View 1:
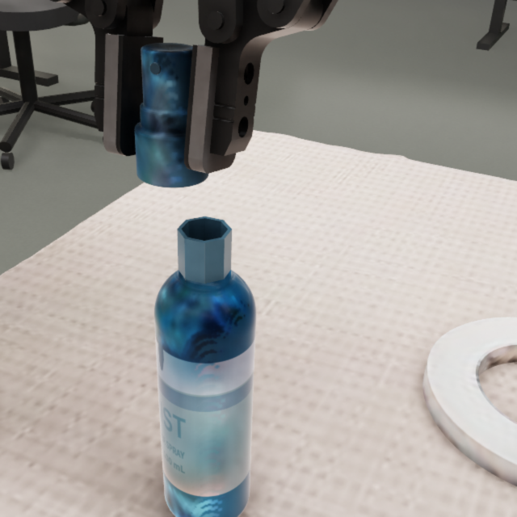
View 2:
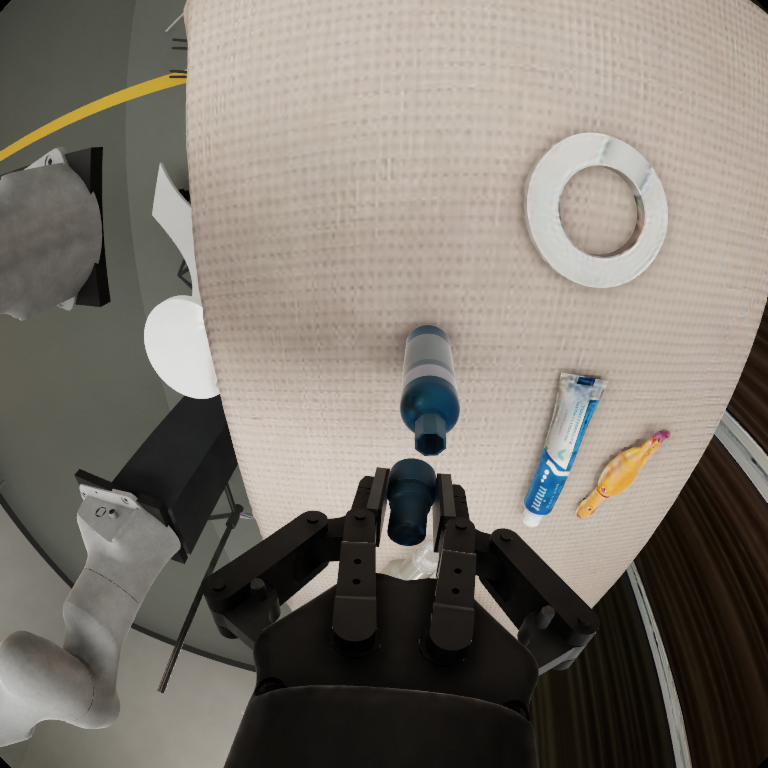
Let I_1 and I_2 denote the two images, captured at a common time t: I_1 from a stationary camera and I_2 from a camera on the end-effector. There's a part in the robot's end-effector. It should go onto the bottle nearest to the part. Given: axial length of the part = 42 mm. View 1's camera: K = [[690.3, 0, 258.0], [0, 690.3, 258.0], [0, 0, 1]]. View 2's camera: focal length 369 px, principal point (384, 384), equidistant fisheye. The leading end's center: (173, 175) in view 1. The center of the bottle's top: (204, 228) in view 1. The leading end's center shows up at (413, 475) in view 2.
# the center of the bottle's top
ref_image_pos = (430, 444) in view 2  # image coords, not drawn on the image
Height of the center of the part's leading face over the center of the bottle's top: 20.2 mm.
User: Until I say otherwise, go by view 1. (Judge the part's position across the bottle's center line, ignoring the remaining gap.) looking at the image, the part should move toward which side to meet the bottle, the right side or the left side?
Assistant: the right side
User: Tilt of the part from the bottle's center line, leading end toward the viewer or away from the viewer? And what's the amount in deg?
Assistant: 3 degrees toward
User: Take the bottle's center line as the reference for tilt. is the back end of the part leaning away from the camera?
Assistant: yes
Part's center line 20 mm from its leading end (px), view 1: (172, 116)
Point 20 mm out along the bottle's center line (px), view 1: (204, 176)
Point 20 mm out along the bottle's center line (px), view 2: (430, 468)
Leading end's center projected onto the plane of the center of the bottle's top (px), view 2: (414, 450)
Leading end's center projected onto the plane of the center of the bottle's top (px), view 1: (174, 229)
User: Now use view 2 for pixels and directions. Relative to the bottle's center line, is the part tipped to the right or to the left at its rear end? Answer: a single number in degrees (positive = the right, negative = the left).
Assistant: -1
